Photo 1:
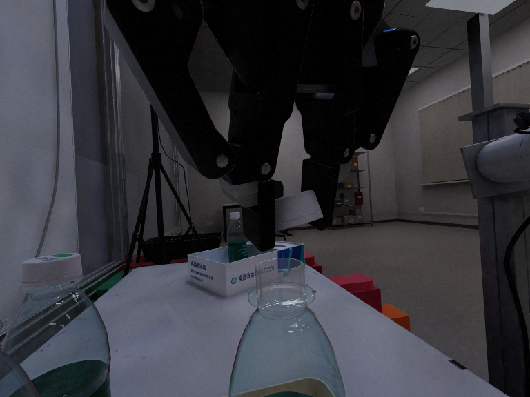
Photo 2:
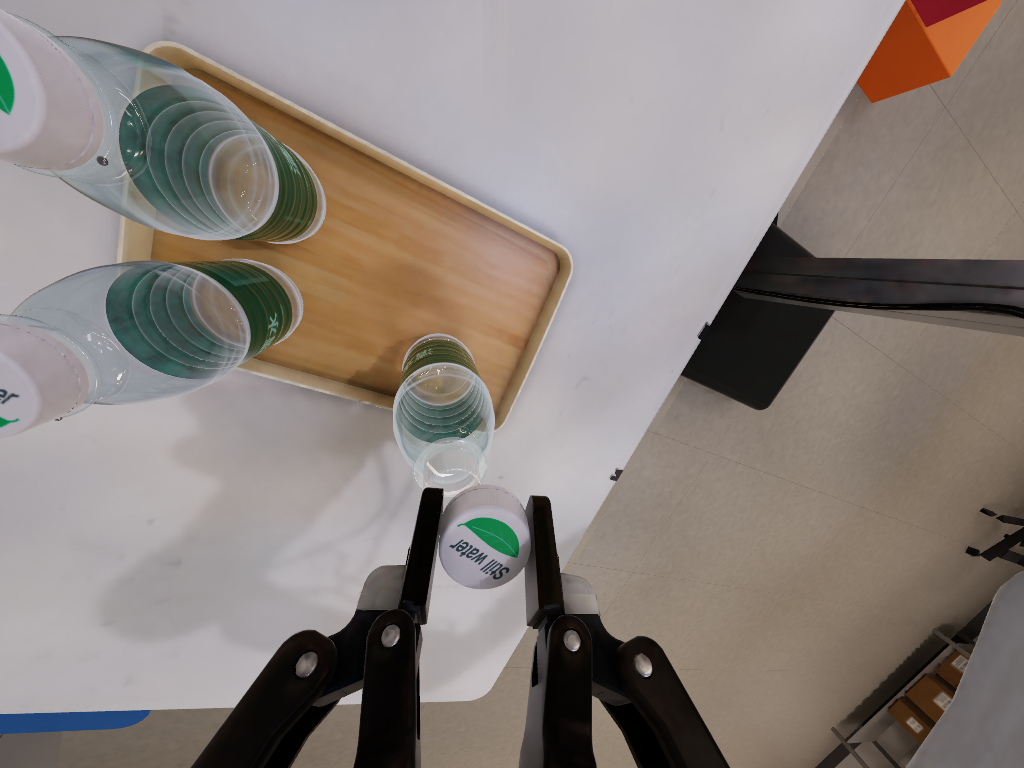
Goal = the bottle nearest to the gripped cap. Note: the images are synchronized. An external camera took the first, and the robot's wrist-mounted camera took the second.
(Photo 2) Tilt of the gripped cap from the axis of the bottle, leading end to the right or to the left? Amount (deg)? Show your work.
Leading end at (484, 523)
10 mm back along its center line: (485, 540)
If it were straight, that would be at (488, 544)
The difference has a component of 3.0 px to the left
At about 2.84 px/mm, that's 3.0 / 2.84 = 1.1 mm
Its back end leans asin(1.1 / 10) = 6° that way, so its leading end points to the right
Answer: right, 6°
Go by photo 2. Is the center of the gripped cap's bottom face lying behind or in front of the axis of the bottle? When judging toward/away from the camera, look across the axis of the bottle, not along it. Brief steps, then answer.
Photo 2: leading end at (484, 523), bottle at (453, 492)
Photo 1: leading end at (293, 225), bottle at (279, 263)
Let g be the gap along the axis, d the offset away from photo 2's camera, and s the offset to the right in photo 2
s ≈ 10.1 mm
In photo 2 it looks 13.4 mm out along the axis: 0.63 g + 0.77 d - 0.04 s = 13.4
In photo 1 it looks 19.5 mm out along the axis: 0.97 g - 0.18 d + 0.17 s = 19.5
Solving: g = 18.8 mm, d = 2.5 mm
Answer: behind
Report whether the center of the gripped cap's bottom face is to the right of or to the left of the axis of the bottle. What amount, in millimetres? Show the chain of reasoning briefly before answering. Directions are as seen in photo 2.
Leading end at (484, 523), bottle at (453, 492)
Gap along the axis ≈ 18.8 mm
Pushed straight on, it lands at (477, 491)
Its miss has a component of 23.9 px to the right
Scale that way ≈ 2.36 px/mm
Offset = 23.9 / 2.36 = 10.1 mm
Answer: right, 10.1 mm
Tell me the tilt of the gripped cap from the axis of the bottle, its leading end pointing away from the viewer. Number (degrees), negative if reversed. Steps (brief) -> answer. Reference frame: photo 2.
If it were straight, the gripped cap would be seen about 45° from end-on
It's seen about 32° from end-on
Its back end leans 45 - 32 = 13° toward the viewer, so its leading end points away from the viewer
Answer: +13
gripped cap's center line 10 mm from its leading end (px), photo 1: (288, 207)
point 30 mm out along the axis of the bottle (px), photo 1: (275, 206)
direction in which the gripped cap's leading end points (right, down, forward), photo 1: [0.28, 0.95, -0.10]
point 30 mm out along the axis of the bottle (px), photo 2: (459, 549)
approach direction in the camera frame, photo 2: [-0.23, -0.36, 0.90]
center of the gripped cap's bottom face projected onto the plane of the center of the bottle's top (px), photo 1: (295, 260)
